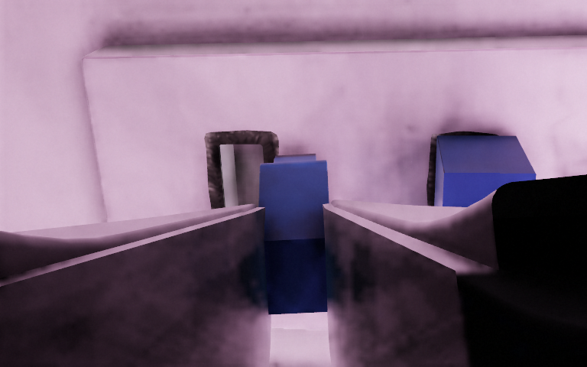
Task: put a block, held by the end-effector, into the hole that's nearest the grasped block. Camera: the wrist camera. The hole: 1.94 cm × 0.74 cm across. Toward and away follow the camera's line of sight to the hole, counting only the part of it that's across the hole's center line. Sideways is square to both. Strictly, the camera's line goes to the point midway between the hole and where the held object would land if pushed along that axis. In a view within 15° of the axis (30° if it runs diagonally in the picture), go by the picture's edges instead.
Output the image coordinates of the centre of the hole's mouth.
(244, 199)
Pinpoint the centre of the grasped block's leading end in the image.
(298, 211)
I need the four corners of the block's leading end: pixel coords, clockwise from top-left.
(274, 155), (315, 153), (321, 264), (282, 266)
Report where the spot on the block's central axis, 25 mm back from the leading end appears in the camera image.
(296, 272)
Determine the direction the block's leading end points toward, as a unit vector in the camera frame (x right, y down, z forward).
[0.02, -0.26, 0.96]
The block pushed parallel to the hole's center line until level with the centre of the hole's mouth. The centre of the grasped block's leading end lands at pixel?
(301, 200)
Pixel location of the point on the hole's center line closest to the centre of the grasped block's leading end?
(239, 209)
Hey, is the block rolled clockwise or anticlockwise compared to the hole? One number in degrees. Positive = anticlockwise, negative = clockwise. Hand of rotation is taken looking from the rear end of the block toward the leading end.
+1
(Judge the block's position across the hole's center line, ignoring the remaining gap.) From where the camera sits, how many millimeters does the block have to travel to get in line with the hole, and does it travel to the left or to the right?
9 mm, to the left
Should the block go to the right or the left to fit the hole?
It should go to the left.
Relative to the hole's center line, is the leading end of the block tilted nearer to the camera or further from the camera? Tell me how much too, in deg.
further, 9°
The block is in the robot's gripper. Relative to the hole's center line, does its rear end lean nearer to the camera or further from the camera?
nearer
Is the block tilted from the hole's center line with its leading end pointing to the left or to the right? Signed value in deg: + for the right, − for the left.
-4
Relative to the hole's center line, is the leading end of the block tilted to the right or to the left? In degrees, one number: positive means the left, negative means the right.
+4
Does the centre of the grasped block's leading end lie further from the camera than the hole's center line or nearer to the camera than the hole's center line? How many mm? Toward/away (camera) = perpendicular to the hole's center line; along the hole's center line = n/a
nearer, 4 mm
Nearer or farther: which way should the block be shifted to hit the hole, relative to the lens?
Farther
